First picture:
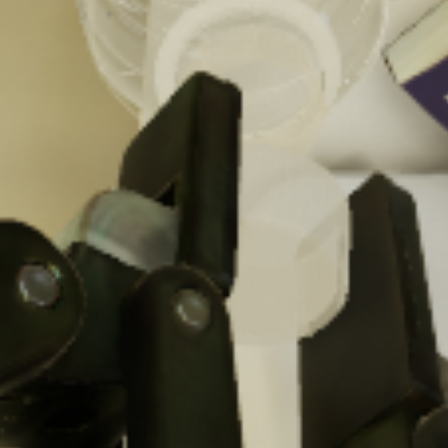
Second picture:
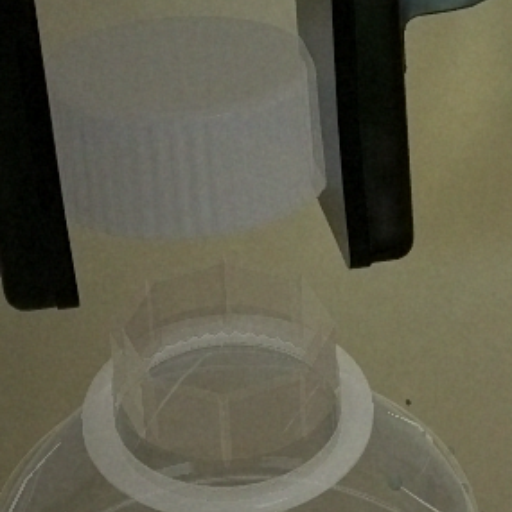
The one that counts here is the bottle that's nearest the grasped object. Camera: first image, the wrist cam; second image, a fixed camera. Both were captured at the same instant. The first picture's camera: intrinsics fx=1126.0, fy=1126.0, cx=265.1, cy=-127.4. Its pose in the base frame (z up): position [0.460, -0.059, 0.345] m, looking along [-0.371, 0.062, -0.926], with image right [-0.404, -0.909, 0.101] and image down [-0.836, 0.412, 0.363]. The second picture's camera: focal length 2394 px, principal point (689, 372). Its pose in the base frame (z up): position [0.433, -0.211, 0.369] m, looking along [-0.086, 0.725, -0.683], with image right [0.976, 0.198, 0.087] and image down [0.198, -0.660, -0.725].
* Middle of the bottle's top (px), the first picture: (255, 116)
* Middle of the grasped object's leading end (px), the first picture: (252, 210)
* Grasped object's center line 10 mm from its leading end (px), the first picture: (247, 266)
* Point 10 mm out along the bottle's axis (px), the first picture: (261, 153)
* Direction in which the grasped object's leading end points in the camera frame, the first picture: [0.06, -0.54, 0.84]
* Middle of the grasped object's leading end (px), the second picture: (189, 181)
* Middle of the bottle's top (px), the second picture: (223, 326)
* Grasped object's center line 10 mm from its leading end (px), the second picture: (181, 92)
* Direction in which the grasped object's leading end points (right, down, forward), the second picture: [-0.01, 0.87, 0.49]
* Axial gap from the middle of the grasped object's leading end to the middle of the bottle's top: 16 mm
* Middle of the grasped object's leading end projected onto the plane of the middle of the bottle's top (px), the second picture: (198, 294)
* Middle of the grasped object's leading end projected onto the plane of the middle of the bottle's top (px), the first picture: (243, 147)
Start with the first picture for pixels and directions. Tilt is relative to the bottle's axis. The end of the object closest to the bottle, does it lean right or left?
It leans right.
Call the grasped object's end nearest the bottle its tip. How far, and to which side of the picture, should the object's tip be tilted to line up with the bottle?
10.3° to the left
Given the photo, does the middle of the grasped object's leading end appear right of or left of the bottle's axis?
Left
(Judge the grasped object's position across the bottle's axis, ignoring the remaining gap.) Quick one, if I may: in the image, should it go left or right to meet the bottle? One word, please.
right
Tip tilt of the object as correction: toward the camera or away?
As correction, the tip should be tilted 10.6° away from the camera.
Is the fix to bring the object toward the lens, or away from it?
Toward the lens, 5 mm.
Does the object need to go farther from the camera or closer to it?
Closer to the camera, by 5 mm.
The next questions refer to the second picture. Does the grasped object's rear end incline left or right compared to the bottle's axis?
Left
